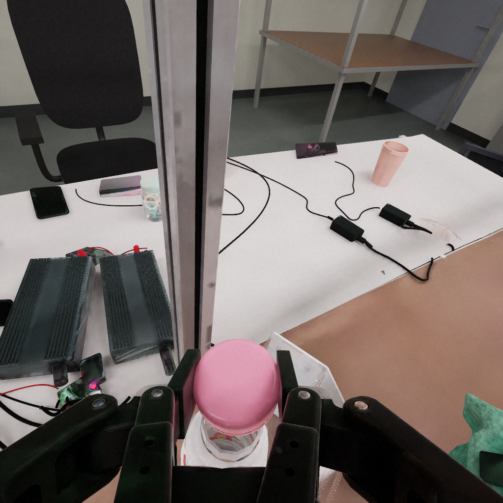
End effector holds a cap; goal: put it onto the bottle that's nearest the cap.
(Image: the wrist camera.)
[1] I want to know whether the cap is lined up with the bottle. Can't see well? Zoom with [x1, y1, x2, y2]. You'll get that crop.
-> [160, 330, 310, 480]
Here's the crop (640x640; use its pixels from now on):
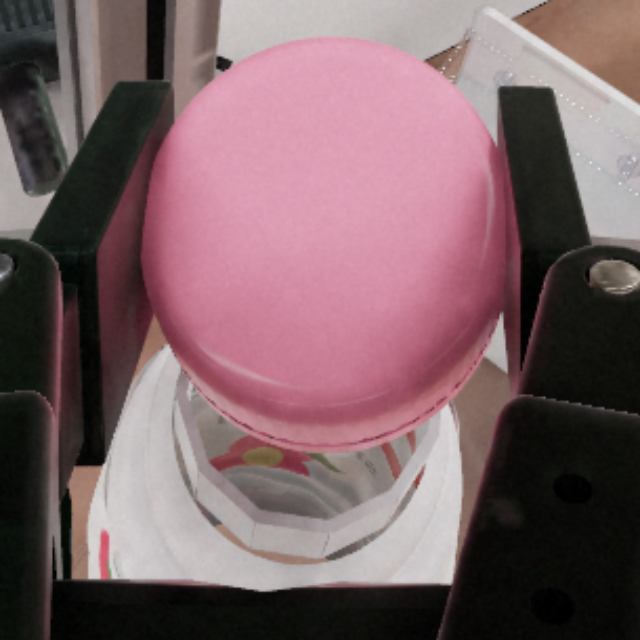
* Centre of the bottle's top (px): (312, 376)
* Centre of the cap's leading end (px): (332, 252)
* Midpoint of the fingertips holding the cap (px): (337, 158)
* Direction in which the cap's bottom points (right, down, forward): [0.01, 0.64, 0.77]
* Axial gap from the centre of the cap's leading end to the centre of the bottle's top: 29.2 mm
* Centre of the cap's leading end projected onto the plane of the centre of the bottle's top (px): (311, 340)
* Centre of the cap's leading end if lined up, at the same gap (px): (334, 291)
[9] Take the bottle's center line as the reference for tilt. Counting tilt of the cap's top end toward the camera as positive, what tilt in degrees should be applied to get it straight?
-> -7°
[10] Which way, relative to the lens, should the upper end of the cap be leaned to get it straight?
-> Away from the lens
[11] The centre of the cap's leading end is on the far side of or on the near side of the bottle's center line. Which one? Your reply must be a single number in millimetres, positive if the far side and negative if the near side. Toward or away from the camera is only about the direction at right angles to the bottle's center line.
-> 4.1
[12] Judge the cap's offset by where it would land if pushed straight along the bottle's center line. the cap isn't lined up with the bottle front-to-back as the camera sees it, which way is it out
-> back, away from the camera
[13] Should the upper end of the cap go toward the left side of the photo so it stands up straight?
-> No
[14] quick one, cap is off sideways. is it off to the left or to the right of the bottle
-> to the left
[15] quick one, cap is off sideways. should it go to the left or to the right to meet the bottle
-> to the right
